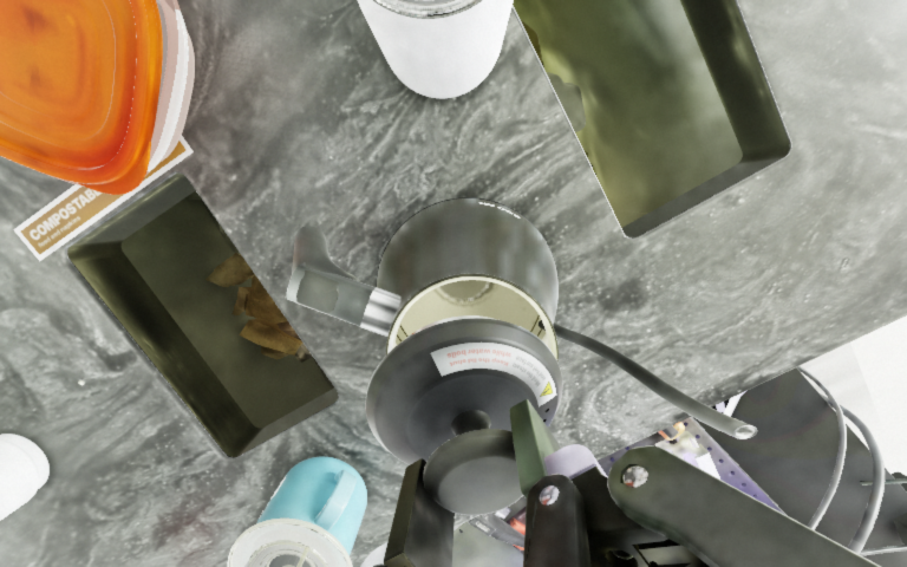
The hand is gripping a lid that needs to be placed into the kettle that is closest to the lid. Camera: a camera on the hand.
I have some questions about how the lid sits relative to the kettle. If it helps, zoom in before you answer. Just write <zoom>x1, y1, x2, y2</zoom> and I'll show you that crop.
<zoom>350, 220, 650, 520</zoom>
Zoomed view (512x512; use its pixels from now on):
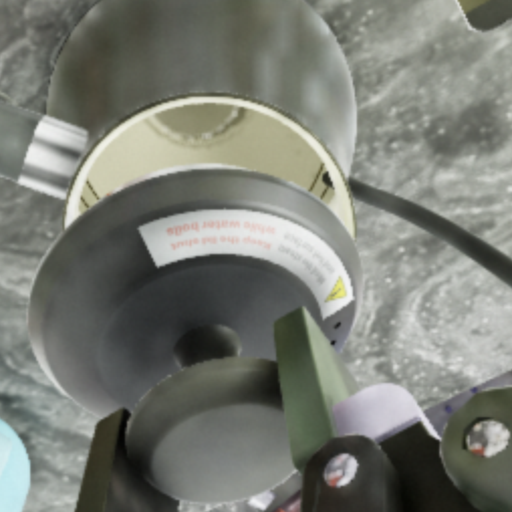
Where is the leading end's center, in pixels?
(192,277)
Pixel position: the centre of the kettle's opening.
(208,238)
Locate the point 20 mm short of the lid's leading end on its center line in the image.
(205,339)
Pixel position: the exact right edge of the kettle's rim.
(348,233)
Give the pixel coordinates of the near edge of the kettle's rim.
(203,102)
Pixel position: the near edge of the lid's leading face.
(192,162)
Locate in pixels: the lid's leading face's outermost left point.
(55,294)
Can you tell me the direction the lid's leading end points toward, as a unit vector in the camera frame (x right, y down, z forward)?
[-0.13, -0.46, 0.88]
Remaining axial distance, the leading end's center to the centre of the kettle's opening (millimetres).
14.1 mm
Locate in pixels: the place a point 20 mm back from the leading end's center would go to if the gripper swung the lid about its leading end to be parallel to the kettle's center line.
(192,320)
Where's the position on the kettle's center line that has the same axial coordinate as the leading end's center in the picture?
(210,261)
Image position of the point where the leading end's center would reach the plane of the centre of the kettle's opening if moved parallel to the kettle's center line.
(192,252)
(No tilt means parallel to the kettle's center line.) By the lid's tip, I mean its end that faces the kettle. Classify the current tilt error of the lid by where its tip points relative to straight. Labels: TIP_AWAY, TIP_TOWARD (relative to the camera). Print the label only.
TIP_TOWARD
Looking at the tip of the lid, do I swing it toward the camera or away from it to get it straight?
Away
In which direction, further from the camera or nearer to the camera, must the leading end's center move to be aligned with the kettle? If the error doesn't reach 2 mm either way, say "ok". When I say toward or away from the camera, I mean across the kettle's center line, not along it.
nearer
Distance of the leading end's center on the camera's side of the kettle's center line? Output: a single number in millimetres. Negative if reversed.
-4.2
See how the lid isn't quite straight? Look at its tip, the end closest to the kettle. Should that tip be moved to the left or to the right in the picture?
Right
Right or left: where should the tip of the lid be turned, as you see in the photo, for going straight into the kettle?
right
